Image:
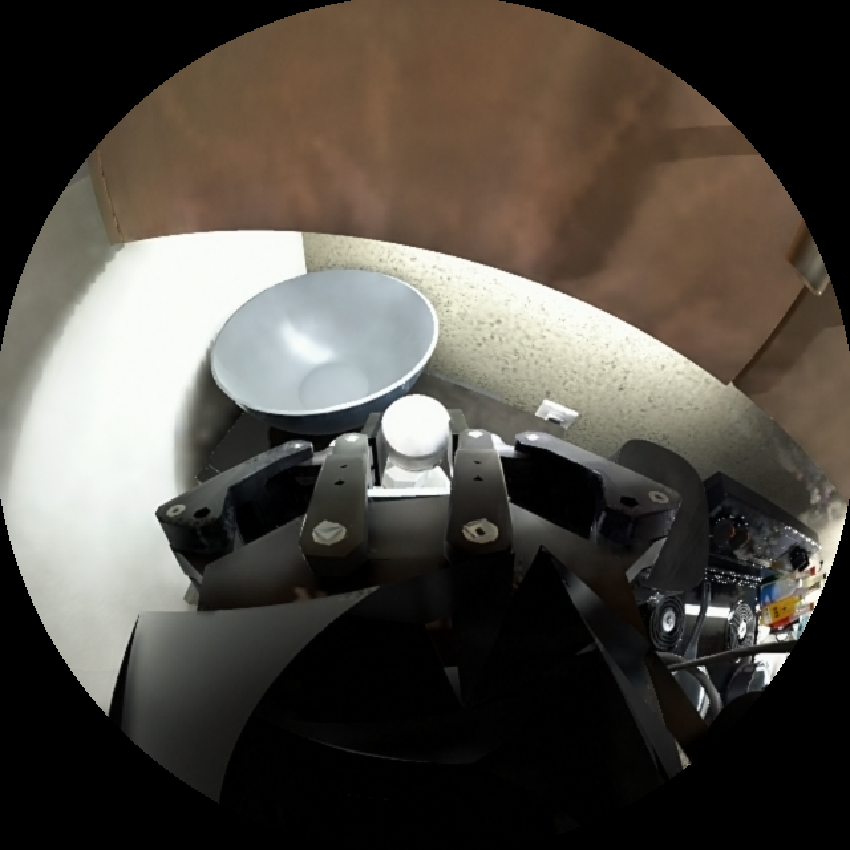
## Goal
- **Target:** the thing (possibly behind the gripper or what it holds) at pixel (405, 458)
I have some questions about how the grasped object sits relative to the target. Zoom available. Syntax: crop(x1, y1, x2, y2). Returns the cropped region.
crop(360, 370, 500, 510)
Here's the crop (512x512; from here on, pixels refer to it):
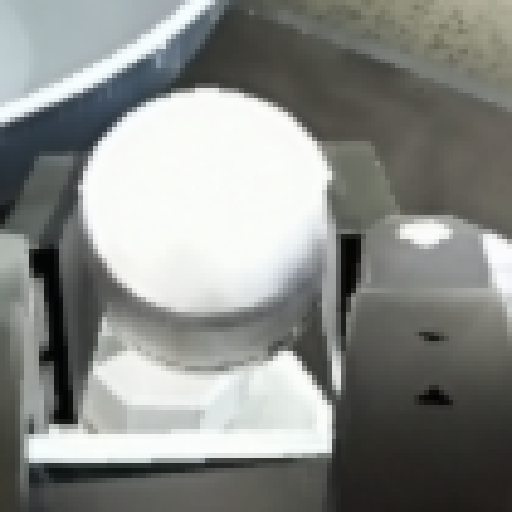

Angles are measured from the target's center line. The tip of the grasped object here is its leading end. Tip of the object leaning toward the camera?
No

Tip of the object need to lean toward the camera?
Yes

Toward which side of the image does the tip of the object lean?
Right

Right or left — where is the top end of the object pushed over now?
It is pushed over to the left.

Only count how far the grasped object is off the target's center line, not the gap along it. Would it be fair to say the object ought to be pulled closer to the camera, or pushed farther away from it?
pulled
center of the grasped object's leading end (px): (209, 263)
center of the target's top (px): (166, 324)
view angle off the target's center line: 28.0°
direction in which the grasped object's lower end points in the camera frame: [0.01, 0.36, 0.93]
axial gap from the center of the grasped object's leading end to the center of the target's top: 8 mm
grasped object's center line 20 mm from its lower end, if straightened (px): (223, 175)
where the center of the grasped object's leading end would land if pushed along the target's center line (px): (205, 294)
